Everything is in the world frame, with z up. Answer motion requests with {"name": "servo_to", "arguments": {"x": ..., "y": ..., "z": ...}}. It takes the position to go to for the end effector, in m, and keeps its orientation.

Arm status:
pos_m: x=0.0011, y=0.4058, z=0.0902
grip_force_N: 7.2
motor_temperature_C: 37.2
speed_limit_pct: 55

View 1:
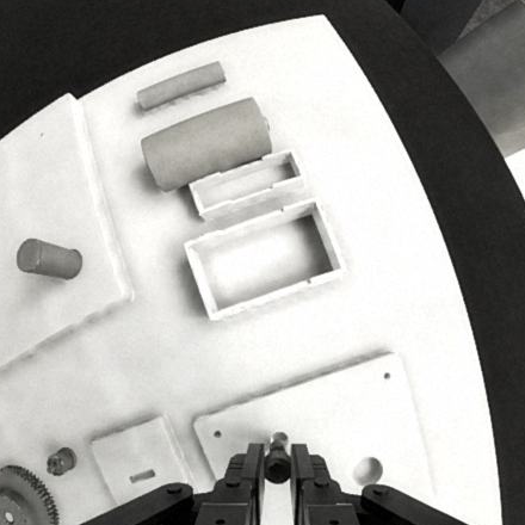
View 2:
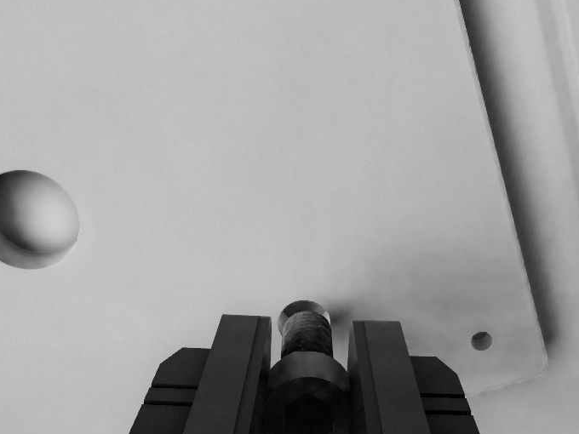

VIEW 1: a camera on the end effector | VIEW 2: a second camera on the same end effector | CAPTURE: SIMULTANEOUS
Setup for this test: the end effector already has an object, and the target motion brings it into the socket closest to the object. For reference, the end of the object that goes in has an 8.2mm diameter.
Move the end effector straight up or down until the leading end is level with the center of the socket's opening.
{"name": "servo_to", "arguments": {"x": 0.0011, "y": 0.4058, "z": 0.0843}}
